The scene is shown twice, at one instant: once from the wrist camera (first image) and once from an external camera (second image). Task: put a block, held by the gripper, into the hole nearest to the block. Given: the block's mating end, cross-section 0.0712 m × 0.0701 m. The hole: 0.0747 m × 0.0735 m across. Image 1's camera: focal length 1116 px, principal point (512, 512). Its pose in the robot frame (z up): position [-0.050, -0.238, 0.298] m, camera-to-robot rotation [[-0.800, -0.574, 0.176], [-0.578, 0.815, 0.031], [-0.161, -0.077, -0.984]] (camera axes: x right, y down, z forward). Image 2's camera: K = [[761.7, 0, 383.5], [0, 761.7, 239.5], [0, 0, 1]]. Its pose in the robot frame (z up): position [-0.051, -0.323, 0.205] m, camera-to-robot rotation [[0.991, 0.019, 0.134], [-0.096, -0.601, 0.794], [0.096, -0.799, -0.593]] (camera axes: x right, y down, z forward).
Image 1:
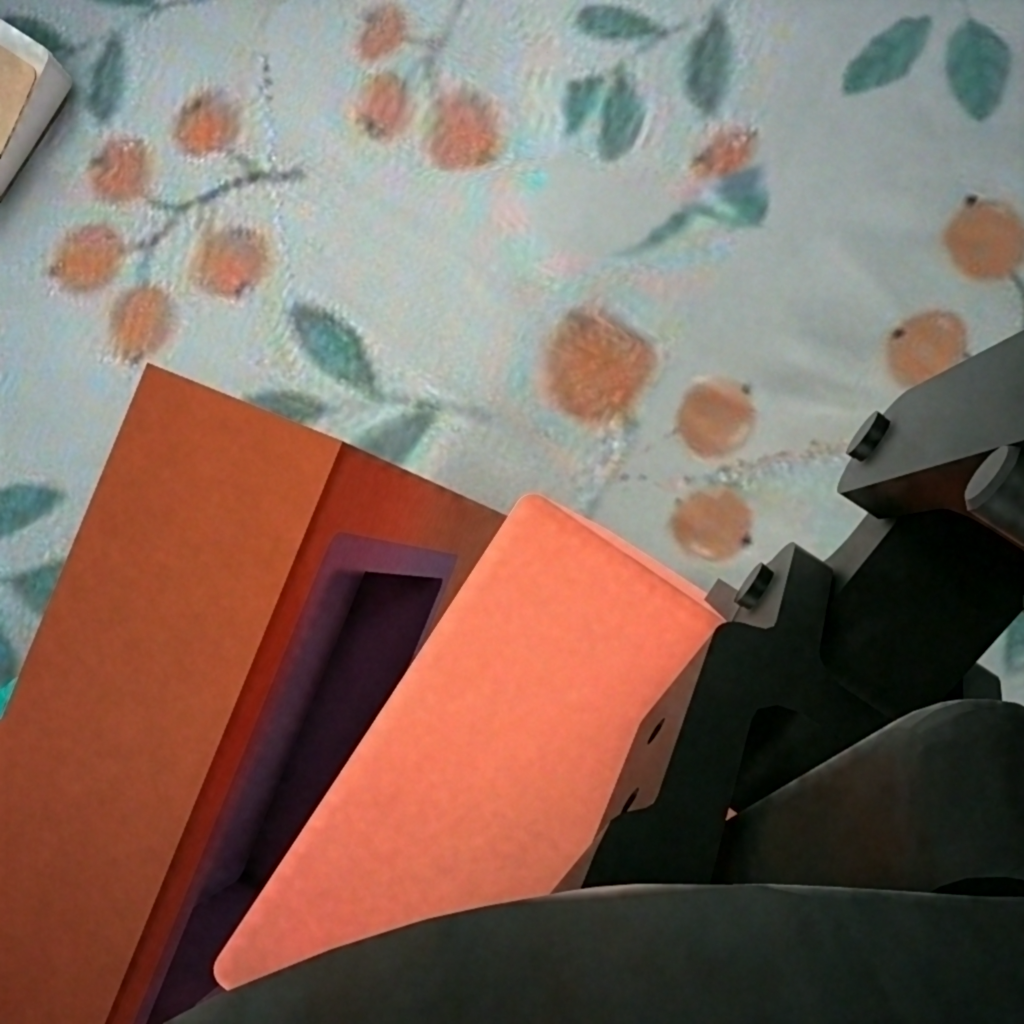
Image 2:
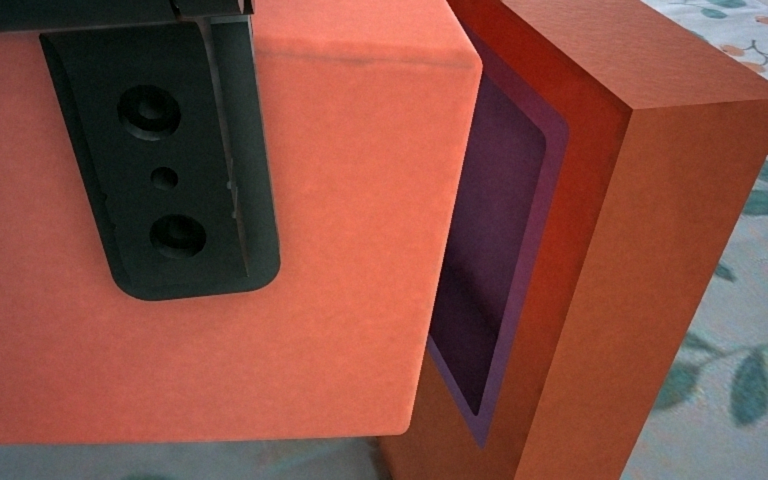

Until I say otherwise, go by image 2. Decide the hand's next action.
Swing the block's back end 8° down in the image and 9° towards the camera, pivoting on its leading end. Move the block 7.5 mm down in the image and 34.0 mm away from the camera. Then push it straight in.

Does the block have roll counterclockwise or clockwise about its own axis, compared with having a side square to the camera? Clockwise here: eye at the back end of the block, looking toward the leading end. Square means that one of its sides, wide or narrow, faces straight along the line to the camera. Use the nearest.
clockwise
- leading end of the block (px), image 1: (435, 703)
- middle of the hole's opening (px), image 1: (317, 772)
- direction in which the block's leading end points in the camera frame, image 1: [-0.81, -0.55, 0.20]
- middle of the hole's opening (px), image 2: (437, 196)
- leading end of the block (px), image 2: (407, 163)
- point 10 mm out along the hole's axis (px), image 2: (397, 201)
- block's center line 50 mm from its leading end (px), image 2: (125, 152)
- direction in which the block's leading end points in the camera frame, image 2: [0.99, 0.02, 0.17]
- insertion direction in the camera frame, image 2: [0.94, -0.12, 0.32]
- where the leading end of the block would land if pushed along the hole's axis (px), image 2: (501, 154)
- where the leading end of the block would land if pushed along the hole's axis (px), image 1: (321, 653)

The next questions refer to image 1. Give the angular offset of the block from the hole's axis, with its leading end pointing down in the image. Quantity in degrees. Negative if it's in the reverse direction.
-12

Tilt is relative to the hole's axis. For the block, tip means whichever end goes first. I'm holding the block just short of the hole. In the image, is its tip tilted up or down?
Up
